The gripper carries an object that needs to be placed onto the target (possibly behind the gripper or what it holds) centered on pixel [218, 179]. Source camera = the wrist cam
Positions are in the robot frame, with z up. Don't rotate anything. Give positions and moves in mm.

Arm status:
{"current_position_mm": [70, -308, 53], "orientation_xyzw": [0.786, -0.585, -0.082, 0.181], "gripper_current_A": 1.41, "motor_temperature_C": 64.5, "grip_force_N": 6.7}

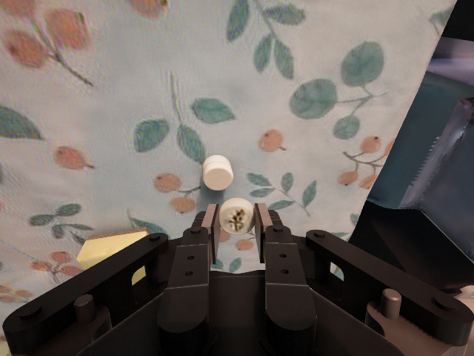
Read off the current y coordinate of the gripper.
-308
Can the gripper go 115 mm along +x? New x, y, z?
[185, -308, 53]
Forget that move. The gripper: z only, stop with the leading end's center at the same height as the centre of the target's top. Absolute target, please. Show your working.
Now at [70, -308, 53]
Move by [0, 0, -38]
x: 70 + 0 = 70
y: -308 + 0 = -308
z: 53 - 38 = 15
Answer: [70, -308, 15]
